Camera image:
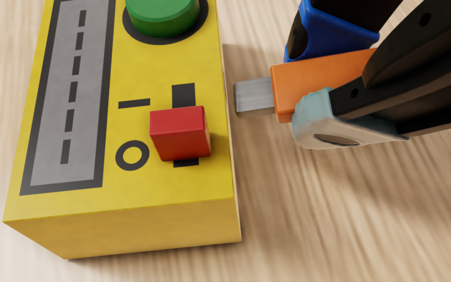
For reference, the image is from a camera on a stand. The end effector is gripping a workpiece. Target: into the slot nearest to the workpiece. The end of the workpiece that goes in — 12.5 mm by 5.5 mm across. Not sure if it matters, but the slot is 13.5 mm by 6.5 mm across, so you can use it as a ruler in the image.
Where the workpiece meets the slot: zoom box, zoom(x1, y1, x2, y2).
zoom(190, 30, 350, 190)
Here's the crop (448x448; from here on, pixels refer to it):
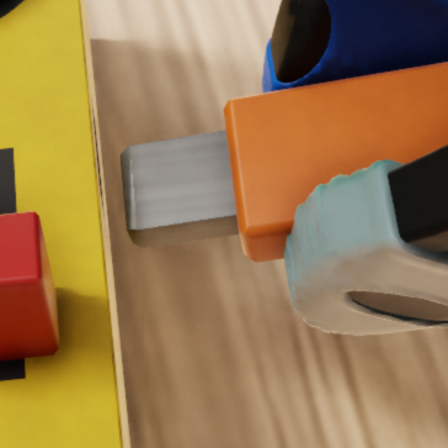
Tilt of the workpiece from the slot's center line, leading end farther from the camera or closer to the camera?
farther
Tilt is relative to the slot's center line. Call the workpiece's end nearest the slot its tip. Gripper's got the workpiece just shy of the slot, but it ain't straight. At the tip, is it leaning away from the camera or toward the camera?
Away
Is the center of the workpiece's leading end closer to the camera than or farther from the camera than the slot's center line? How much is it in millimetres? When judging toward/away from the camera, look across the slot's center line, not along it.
Can't tell exactly from this view: somewhere between 31 mm closer and 3 mm closer. A closer look or another angle would help.
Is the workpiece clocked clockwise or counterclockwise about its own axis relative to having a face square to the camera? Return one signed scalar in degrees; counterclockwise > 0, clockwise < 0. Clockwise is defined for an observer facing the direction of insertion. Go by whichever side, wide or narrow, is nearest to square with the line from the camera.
-27
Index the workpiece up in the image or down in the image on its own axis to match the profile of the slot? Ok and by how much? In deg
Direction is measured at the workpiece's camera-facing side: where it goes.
up, 8°
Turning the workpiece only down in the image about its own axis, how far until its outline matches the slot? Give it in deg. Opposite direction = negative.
-8
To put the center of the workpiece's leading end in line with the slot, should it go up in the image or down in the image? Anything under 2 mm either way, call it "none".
up
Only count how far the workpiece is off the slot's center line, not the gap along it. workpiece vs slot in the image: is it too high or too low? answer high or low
low
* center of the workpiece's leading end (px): (125, 198)
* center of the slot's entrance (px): (97, 155)
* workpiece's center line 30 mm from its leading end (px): (360, 161)
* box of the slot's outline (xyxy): [91, 96, 104, 215]
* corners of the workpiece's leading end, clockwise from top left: (118, 146), (125, 165), (133, 251), (125, 233)
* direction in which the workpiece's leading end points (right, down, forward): [-0.98, 0.14, 0.16]
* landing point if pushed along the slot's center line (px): (101, 201)
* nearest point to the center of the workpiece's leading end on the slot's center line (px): (120, 153)
